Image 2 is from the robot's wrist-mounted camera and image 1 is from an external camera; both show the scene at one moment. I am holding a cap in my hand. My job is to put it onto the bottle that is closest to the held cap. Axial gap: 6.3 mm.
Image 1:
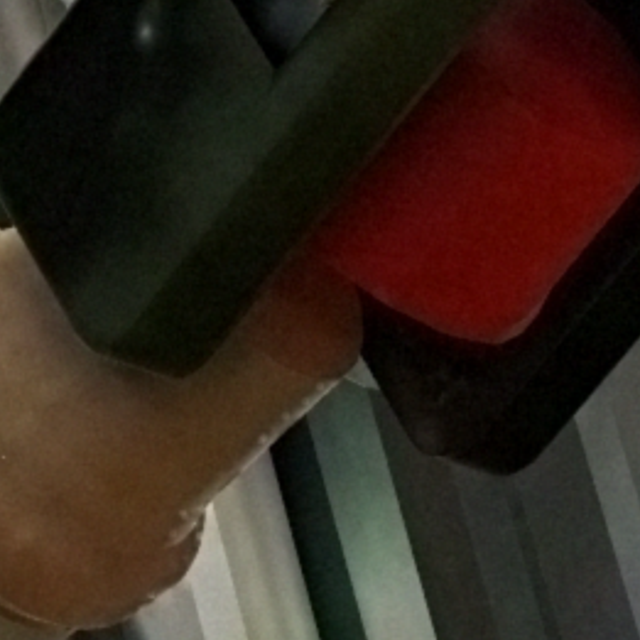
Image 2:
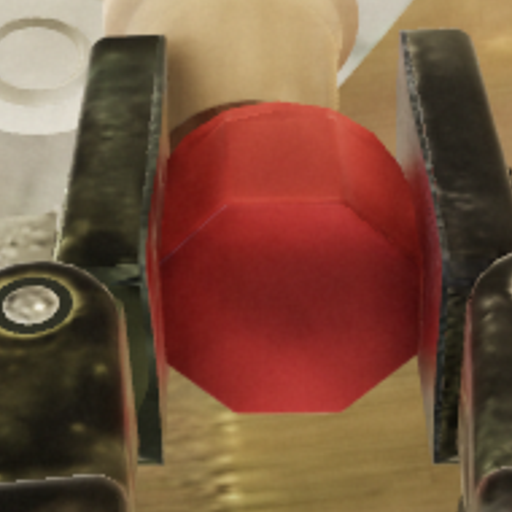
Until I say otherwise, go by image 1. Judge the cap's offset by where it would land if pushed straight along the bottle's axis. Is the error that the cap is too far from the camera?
Yes

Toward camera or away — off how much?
2.3 mm away from the camera.

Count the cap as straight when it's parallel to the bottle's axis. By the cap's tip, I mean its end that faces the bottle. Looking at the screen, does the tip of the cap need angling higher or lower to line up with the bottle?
Higher

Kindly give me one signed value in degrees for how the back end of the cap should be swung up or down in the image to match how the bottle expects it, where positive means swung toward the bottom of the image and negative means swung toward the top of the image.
+14°

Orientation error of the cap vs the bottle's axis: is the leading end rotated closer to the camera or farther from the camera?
closer

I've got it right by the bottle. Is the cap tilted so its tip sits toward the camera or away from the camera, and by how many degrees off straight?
Tip toward the camera, 7°
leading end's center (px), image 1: [366, 205]
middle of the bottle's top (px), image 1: [264, 253]
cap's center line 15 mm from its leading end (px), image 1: [517, 20]
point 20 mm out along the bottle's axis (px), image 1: [507, 75]
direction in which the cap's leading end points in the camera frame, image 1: [-0.58, 0.72, 0.38]
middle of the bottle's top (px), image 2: [246, 165]
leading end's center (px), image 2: [280, 211]
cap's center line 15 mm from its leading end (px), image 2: [286, 314]
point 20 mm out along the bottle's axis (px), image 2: [266, 337]
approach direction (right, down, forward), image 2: [-0.06, -0.71, 0.70]
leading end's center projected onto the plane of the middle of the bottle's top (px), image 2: [274, 160]
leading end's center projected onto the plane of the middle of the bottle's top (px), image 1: [291, 260]
